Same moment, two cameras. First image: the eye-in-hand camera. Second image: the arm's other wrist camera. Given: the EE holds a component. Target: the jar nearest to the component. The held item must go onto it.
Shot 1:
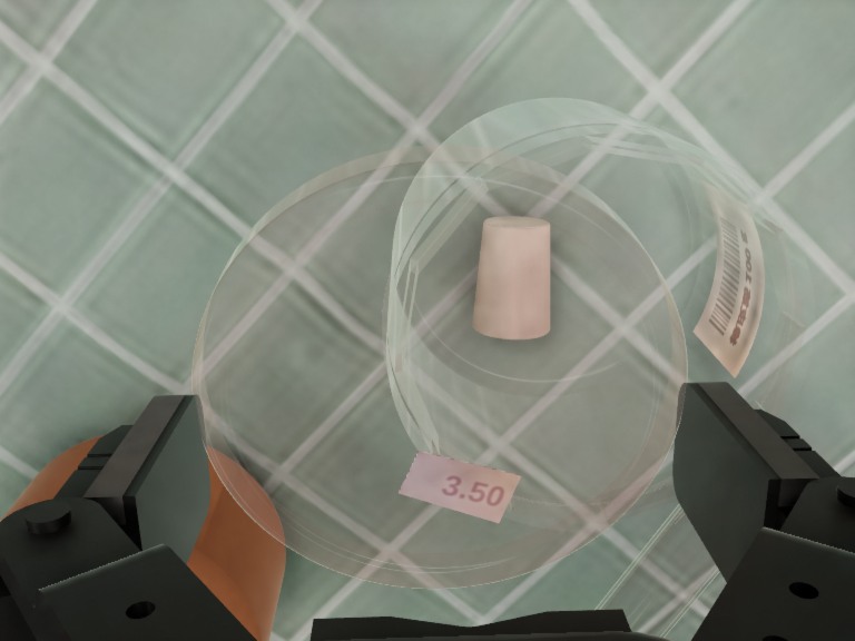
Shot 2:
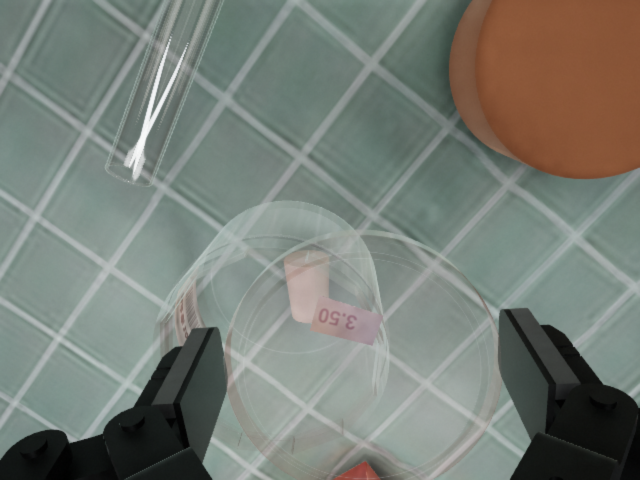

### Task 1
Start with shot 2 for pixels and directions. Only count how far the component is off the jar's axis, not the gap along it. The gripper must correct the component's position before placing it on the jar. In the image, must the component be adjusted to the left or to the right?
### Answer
To the left

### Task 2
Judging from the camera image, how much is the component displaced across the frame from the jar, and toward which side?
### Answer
28.8 mm toward the right

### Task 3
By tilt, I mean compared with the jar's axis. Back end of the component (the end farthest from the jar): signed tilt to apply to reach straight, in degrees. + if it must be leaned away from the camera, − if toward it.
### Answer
6°

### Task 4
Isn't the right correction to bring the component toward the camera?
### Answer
No
